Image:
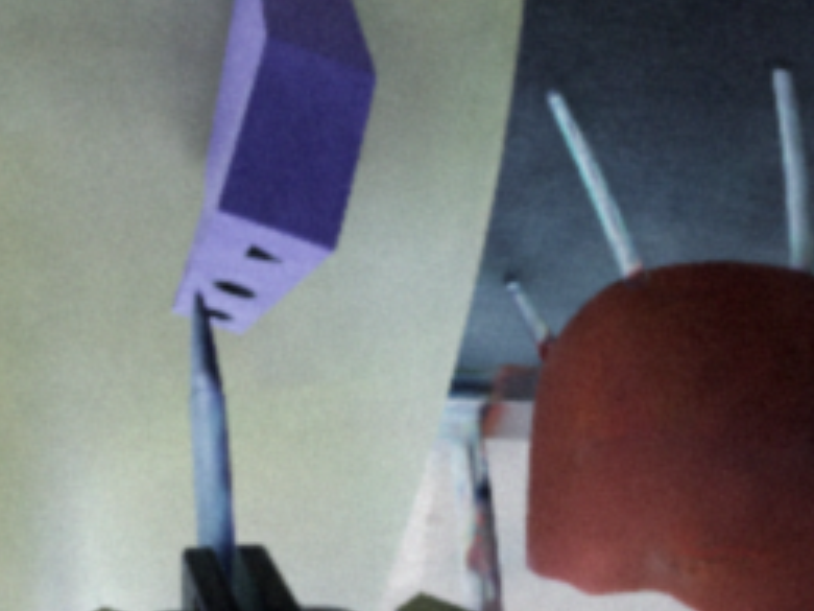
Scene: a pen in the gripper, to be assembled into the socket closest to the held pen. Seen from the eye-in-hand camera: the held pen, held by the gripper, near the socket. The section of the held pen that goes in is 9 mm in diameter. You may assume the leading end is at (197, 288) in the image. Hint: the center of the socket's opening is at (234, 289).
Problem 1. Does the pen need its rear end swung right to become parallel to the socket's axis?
no
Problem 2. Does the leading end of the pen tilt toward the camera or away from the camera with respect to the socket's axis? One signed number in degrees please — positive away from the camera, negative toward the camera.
+17
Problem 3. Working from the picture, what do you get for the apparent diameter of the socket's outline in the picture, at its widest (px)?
44 px
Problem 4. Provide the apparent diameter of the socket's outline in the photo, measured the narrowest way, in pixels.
11 px
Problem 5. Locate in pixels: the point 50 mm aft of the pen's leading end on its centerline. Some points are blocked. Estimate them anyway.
(211, 474)
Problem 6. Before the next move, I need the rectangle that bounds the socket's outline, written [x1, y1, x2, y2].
[213, 281, 255, 297]
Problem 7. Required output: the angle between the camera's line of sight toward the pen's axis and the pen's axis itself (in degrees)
60 degrees
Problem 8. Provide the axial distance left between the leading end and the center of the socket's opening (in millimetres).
2.8 mm
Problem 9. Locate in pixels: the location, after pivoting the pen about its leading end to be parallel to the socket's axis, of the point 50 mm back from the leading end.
(140, 473)
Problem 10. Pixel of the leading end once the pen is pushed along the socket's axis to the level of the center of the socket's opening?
(200, 278)
